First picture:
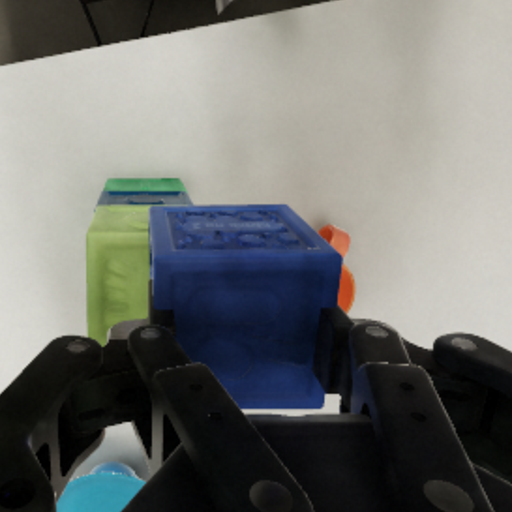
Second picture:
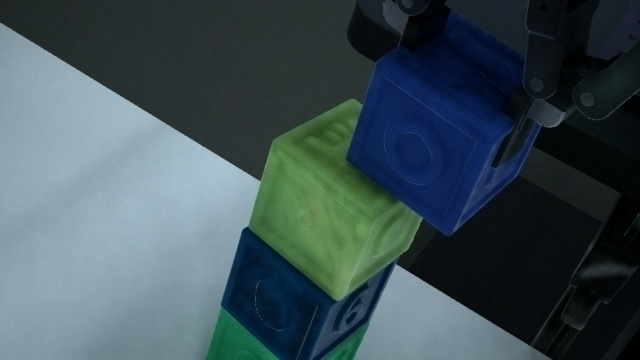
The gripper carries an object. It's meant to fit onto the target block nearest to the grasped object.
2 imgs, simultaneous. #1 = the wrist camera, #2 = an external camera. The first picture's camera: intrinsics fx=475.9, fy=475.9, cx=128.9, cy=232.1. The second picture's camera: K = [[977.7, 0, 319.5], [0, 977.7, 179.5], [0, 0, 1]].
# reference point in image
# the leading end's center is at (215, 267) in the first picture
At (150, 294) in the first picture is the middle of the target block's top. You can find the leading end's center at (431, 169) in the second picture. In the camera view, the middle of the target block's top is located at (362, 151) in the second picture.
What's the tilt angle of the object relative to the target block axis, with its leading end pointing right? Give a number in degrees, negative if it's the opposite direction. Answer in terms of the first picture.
1
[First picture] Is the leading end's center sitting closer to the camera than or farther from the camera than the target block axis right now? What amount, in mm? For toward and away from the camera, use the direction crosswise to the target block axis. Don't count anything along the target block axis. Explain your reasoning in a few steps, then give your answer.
The first picture: leading end at (215, 267), target block at (150, 294)
The second picture: leading end at (431, 169), target block at (362, 151)
Let g be the gap along the axis, d the offset away from the first picture's camera, and s the offset to the right in the first picture
s ≈ 28.7 mm
In the first picture it looks -9.4 mm out along the axis: 0.39 g + 0.91 d - 0.17 s = -9.4
In the second picture it looks 3.2 mm out along the axis: 0.79 g - 0.6 d - 0.12 s = 3.2
Solving: g = 3.5 mm, d = -6.5 mm
Final answer: closer, 6.5 mm
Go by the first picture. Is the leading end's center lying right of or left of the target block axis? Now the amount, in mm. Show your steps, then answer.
Leading end at (215, 267), target block at (150, 294)
Gap along the axis ≈ 3.4 mm
Pushed straight on, it lands at (214, 264)
Its miss has a component of 69.2 px right
Scale that way ≈ 2.41 px/mm
Offset = 69.2 / 2.41 = 28.7 mm
Final answer: right, 28.7 mm
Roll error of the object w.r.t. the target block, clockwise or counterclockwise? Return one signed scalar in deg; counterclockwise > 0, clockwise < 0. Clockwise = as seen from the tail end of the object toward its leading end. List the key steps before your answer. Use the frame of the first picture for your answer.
Across its leading end, its midline runs from (148, 267) to (282, 266)
Matched to the target block, that would run from (148, 266) to (282, 267)
So it's rolled about 1° counterclockwise
Final answer: 1
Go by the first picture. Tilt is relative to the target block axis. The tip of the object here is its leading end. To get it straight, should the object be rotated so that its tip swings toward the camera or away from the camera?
Away from the camera
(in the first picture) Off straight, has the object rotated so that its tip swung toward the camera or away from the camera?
Toward the camera
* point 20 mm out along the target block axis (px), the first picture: (152, 315)
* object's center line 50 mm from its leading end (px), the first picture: (240, 332)
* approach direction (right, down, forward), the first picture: [0.02, -0.27, 0.96]
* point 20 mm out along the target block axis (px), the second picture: (376, 114)
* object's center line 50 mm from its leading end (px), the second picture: (469, 77)
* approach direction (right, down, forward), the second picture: [-0.25, 0.72, 0.65]
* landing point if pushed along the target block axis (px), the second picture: (429, 175)
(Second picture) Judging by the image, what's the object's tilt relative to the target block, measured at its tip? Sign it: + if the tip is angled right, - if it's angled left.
2°
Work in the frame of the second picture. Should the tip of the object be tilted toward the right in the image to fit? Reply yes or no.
no
